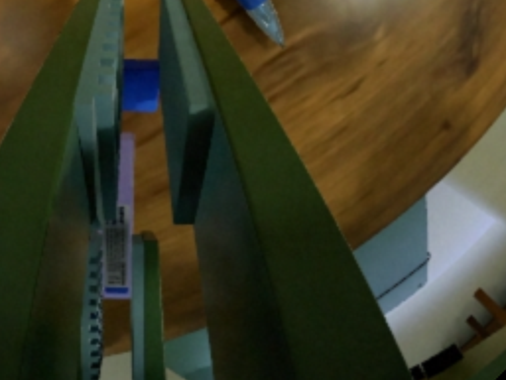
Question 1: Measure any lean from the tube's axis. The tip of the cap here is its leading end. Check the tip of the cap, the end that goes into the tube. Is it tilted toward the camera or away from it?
Away from it

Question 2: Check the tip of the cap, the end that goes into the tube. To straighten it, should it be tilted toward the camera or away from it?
Toward the camera

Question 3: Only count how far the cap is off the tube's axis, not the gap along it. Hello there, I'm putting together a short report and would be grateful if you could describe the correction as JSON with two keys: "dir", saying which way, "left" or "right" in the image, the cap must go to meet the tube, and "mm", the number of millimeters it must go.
{"dir": "left", "mm": 6.1}

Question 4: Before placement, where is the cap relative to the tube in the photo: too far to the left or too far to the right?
It's too far to the right.

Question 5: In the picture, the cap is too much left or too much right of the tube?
Too much right

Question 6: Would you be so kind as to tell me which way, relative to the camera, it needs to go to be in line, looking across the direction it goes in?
Away from the camera

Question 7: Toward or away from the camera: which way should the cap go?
Away from the camera
